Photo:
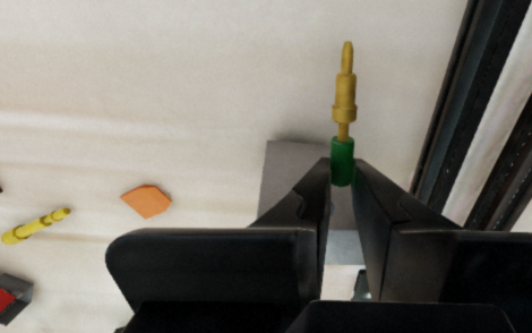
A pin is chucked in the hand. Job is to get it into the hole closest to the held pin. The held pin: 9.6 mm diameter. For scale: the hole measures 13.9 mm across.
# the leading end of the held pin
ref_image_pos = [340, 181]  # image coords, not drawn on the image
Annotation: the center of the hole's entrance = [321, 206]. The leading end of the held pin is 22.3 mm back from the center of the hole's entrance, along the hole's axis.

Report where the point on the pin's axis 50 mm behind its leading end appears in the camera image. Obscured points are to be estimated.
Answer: [347, 59]
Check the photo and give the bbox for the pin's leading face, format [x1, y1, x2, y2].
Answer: [329, 175, 351, 187]
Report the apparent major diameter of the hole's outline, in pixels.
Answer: 28 px
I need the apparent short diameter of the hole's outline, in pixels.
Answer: 20 px
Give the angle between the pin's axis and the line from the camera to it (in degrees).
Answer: 58°
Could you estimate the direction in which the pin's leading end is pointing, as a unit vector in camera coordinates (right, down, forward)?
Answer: [-0.01, 0.90, 0.44]
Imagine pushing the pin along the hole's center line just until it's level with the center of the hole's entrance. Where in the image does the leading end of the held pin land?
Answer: [330, 217]
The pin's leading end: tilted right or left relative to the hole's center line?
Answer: right
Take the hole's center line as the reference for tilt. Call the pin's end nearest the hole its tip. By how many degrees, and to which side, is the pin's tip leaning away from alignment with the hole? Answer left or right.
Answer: 10 degrees, right
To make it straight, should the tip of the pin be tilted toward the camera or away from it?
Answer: The tip should be tilted 5° away from the camera.
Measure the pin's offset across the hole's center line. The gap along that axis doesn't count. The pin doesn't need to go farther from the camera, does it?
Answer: Yes, it does.
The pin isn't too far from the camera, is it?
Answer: No, it isn't.
